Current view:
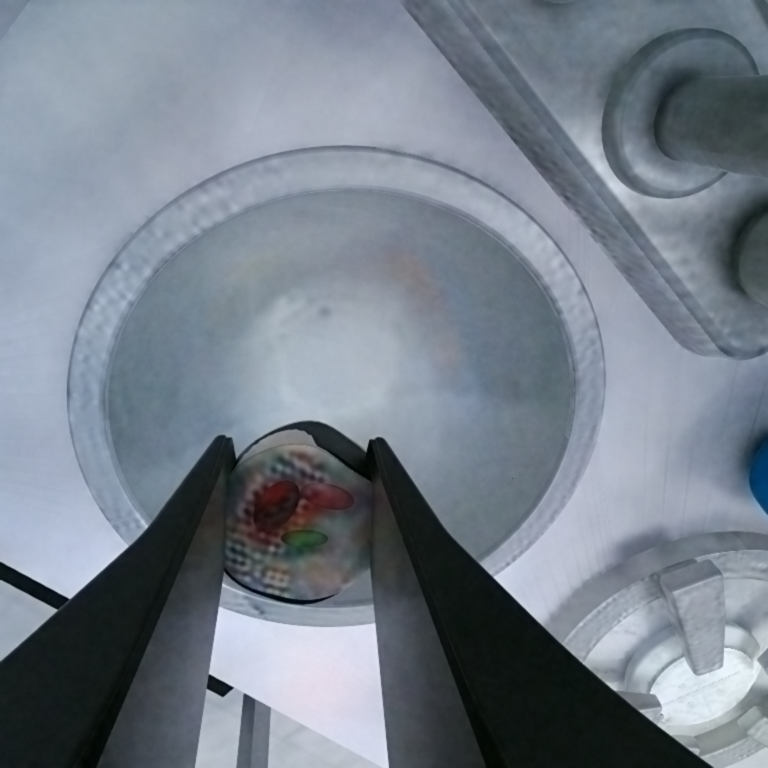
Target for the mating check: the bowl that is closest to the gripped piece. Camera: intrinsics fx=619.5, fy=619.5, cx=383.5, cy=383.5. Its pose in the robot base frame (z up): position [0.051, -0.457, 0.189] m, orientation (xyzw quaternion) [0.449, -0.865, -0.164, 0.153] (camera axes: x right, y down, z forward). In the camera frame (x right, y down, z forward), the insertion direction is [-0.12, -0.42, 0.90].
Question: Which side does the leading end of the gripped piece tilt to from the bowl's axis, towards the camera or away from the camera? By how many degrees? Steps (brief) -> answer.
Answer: If it were straight, the gripped piece would be seen about 34° from end-on
It's seen about 28° from end-on
Its back end leans 34 - 28 = 6° towards the camera, so its leading end points away from the camera
So: away, 6°

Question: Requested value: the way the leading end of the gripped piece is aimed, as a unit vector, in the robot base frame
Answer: [-0.09, 0.07, -0.99]

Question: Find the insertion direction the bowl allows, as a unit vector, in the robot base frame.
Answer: [0.00, 0.00, -1.00]

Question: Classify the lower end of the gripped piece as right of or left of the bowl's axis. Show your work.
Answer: Leading end at [307, 486], bowl at [350, 431]
Gap along the axis ≈ 47.0 mm
Pushed straight in, it lands at [306, 394]
Its miss has a component of 40.9 px left
Scale that way ≈ 3.38 px/mm
Offset = 40.9 / 3.38 = 12.1 mm
So: left

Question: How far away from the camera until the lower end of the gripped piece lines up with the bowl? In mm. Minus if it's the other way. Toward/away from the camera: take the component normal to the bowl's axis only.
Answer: 13.5

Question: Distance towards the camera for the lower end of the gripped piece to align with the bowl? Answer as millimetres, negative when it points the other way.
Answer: -13.5

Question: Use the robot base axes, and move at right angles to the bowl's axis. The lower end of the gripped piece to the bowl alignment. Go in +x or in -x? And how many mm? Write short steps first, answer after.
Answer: Move right ≈ 12.1 mm, along [-0.53, -0.85, 0.00]
Move away from the camera ≈ 13.5 mm, along [-0.85, 0.53, 0.00]
x: 12.1 × -0.53 + 13.5 × -0.85 = -17.9 mm
So: -x, 17.9 mm
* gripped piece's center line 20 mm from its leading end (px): [308, 535]
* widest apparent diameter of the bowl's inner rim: 472 px
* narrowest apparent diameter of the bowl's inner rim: 415 px
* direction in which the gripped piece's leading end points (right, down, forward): [-0.13, -0.31, 0.94]
